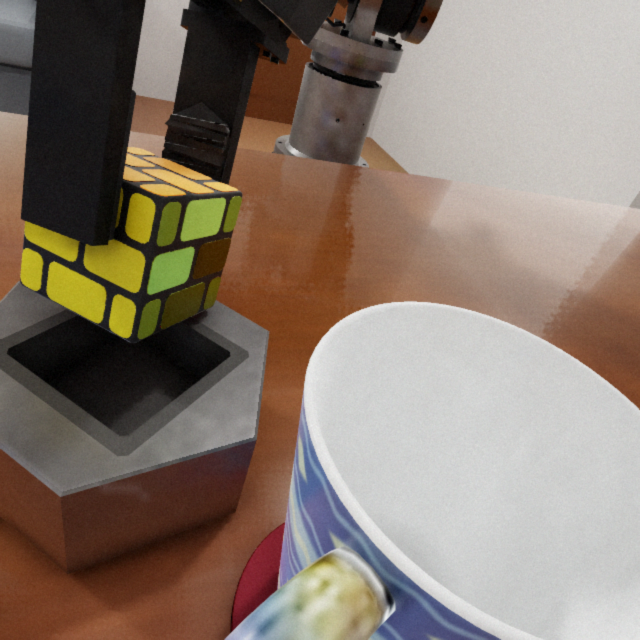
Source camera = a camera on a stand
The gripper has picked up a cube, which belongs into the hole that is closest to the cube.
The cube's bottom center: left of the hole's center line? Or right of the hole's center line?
Left
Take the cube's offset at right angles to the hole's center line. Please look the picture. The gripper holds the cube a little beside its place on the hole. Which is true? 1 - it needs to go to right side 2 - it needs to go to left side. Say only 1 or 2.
1
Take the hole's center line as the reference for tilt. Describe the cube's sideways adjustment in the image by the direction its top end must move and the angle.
Left, 7°
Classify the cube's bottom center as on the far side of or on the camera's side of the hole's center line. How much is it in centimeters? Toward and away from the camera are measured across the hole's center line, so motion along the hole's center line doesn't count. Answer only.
2.53 cm to the far side
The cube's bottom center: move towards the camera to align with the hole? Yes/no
Yes
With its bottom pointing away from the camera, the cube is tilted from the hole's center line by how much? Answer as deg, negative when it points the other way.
-11
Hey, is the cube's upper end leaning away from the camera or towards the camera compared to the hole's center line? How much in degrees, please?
11 degrees away
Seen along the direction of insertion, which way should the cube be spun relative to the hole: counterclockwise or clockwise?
It should be spun clockwise.
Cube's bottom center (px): (125, 297)
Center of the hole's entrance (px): (127, 352)
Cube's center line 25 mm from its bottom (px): (135, 239)
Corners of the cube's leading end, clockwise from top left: (15, 284), (119, 260), (215, 307), (132, 346)
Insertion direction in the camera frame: [-0.26, 0.77, 0.58]
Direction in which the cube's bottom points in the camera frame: [-0.32, 0.87, 0.38]
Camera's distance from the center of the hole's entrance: 19.5 cm
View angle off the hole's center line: 47 degrees
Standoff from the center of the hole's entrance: 0.70 cm
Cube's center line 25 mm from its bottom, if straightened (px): (126, 243)
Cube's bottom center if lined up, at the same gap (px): (128, 338)
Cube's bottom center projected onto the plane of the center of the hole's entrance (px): (124, 310)
